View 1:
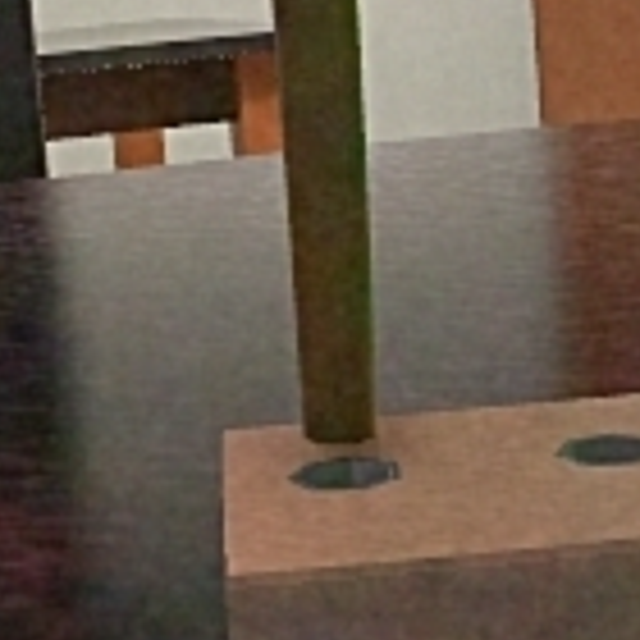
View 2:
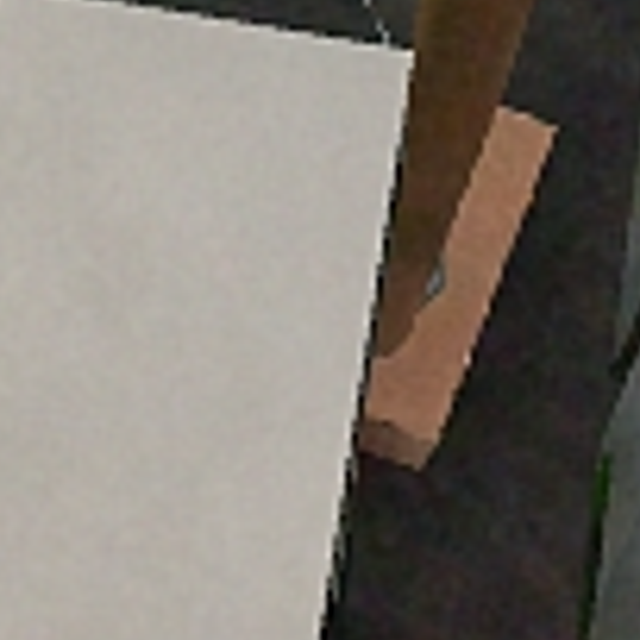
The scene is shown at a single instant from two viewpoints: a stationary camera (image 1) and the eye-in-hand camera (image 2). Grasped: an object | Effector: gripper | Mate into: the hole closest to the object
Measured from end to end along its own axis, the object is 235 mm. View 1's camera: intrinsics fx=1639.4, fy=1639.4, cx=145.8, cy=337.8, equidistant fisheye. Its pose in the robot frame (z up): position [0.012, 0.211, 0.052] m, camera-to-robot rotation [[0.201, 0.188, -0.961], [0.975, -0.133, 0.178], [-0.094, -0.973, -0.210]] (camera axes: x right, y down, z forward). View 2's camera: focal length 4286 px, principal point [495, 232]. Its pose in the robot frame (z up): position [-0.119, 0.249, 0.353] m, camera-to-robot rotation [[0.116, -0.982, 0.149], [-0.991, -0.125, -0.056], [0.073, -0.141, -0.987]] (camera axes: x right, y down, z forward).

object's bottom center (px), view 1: [341, 434]
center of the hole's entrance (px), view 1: [345, 473]
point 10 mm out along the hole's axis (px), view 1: [334, 302]
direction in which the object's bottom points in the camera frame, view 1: [0.08, 0.97, 0.21]
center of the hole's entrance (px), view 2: [405, 270]
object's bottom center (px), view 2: [380, 329]
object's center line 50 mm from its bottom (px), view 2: [403, 233]
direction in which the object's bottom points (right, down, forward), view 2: [-0.06, 0.15, 0.99]
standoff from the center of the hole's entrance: 0.9 mm
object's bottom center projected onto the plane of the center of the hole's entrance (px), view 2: [379, 330]
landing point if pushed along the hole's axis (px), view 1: [342, 448]
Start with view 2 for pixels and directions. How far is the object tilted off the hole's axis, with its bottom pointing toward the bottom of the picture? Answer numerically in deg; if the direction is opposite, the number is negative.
0
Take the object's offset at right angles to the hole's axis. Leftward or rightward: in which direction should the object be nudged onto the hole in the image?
Rightward
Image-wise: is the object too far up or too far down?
Too far down
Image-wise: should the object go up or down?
Up
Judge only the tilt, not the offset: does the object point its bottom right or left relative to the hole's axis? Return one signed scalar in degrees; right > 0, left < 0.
+1
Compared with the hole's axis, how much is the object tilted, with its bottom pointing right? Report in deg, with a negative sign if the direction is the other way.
+1
